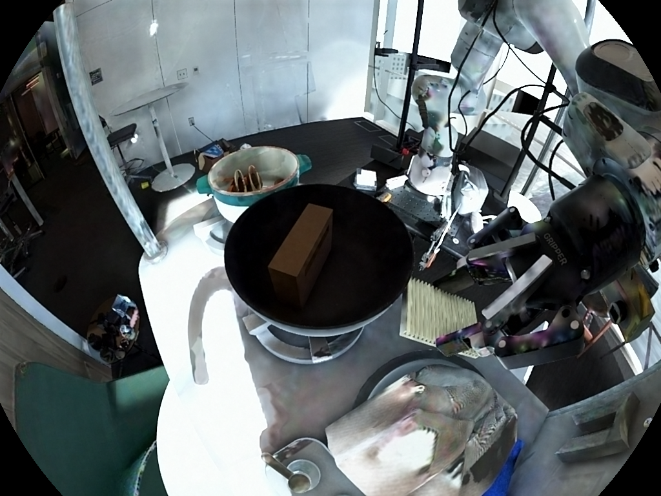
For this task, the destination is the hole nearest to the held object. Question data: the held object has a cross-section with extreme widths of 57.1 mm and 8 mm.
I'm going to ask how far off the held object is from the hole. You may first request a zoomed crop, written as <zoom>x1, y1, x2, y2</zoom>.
<zoom>170, 120, 480, 430</zoom>
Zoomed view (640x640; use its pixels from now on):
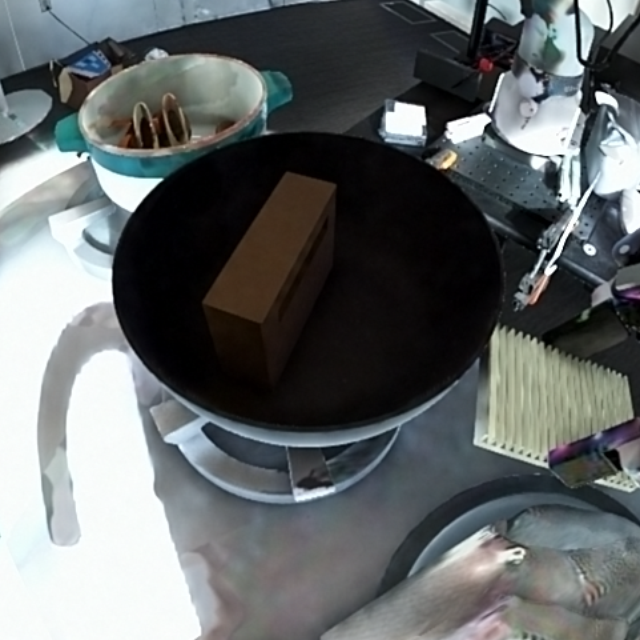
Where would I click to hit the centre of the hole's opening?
(305, 266)
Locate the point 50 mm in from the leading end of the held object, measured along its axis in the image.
(583, 414)
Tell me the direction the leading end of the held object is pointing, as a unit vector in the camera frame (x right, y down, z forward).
[-0.92, -0.38, -0.03]
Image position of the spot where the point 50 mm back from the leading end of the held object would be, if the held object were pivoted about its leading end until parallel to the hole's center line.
(598, 409)
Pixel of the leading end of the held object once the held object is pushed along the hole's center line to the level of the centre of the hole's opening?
(275, 311)
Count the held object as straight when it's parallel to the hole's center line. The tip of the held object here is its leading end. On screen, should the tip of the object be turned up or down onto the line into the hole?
down
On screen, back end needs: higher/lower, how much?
Higher, 4.9°
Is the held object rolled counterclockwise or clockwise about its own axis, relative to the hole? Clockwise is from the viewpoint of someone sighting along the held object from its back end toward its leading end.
clockwise
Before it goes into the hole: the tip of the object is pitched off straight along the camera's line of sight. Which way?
Toward the lens
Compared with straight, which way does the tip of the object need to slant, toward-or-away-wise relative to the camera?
Away from the camera
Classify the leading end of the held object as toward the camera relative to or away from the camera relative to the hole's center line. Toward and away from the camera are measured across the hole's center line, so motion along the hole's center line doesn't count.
toward
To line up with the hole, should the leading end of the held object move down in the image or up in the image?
up
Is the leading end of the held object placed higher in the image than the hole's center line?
no
